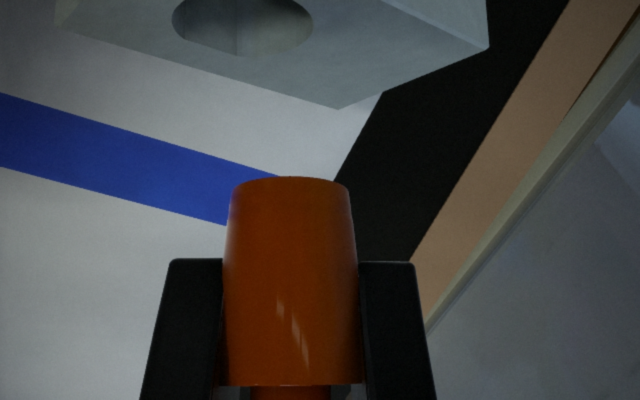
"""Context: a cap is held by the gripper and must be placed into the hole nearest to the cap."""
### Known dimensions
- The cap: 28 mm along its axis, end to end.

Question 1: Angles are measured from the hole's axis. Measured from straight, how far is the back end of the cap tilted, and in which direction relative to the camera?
4°, toward the camera

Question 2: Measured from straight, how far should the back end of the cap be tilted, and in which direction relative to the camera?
4°, away from the camera

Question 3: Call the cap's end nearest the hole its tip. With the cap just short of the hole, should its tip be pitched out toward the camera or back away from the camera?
Out toward the camera

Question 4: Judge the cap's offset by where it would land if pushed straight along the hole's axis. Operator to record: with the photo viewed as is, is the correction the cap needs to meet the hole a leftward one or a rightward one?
Leftward

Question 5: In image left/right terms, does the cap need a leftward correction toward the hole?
Yes
